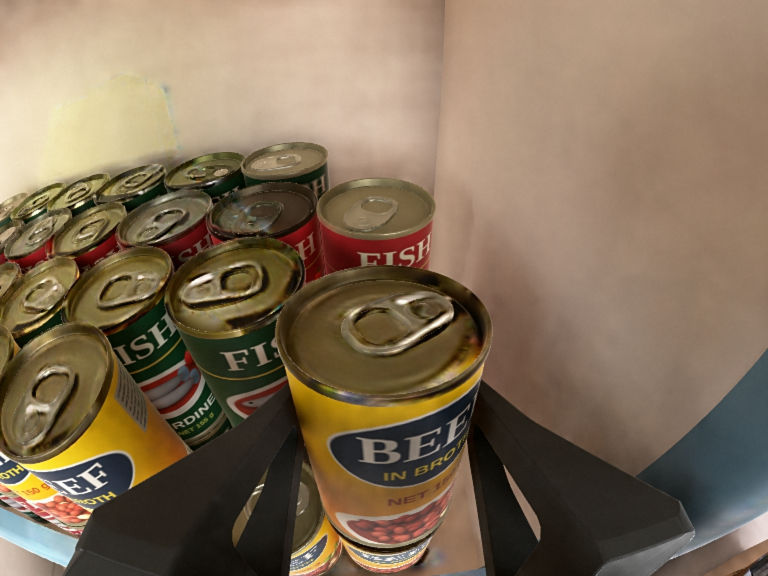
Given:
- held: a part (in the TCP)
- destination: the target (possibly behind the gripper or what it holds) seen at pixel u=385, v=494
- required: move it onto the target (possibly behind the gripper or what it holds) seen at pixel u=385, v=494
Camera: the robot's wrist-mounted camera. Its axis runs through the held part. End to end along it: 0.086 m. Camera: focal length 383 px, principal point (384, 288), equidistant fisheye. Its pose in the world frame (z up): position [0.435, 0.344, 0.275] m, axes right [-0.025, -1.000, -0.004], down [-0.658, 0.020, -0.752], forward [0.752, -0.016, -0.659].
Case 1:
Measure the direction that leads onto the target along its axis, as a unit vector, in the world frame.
[0.00, 0.00, -1.00]
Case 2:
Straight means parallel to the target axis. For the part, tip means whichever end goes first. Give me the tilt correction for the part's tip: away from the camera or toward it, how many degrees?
Away from the camera, 9.3°
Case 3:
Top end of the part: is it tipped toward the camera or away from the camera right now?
away
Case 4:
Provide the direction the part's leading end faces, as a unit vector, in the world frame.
[-0.16, 0.00, -0.99]
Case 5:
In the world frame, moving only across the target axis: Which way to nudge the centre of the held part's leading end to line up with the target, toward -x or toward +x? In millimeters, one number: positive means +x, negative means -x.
0.2
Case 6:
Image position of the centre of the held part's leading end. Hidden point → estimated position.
(386, 488)
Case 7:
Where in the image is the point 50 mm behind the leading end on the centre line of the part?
(385, 412)
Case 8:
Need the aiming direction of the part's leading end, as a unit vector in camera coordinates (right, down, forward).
[0.01, 0.85, 0.53]
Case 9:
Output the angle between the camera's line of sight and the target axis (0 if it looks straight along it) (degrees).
17.9°
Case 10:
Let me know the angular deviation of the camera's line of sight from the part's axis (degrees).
28.0°
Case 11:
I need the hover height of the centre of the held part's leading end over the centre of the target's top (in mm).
8.3 mm
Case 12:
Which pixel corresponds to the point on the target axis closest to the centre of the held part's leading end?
(385, 488)
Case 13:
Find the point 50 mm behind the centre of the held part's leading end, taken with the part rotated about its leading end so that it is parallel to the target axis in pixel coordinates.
(386, 434)
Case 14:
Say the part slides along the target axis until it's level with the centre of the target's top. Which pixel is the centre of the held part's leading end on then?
(386, 494)
